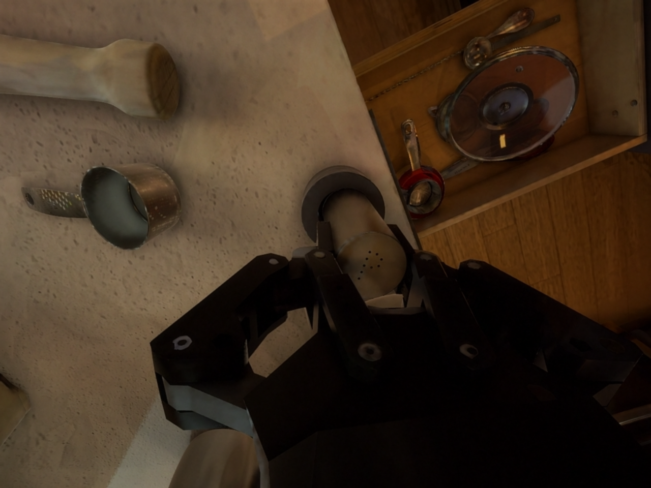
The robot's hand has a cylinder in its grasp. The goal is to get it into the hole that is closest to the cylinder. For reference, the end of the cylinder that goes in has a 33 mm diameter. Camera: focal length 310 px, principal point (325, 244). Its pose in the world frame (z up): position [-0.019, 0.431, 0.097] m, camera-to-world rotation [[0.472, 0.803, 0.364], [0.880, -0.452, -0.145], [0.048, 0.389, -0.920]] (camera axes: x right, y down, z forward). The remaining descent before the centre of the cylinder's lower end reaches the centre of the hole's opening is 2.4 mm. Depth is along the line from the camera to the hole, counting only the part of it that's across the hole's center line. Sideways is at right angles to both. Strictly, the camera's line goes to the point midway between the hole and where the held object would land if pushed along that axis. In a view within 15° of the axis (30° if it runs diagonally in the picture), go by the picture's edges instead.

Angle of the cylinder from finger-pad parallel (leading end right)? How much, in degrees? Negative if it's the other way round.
0
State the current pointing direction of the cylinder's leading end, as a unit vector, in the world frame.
[0.00, -0.01, -1.00]
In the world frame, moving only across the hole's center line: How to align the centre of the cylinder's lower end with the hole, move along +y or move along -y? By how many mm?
-y, 3.0 mm
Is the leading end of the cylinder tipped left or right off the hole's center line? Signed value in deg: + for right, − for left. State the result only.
-1
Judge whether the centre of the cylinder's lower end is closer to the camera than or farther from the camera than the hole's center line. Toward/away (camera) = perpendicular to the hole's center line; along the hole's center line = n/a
closer
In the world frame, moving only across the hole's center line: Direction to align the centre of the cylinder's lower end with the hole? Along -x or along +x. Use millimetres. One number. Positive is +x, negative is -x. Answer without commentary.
1.4
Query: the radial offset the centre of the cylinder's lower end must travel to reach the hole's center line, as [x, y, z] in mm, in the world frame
[1.4, -3.0, 0.0]
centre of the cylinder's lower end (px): (346, 211)
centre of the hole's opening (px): (343, 214)
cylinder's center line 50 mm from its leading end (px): (358, 239)
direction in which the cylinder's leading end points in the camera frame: [-0.06, -0.39, 0.92]
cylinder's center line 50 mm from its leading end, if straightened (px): (357, 240)
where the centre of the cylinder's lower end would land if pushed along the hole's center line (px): (346, 210)
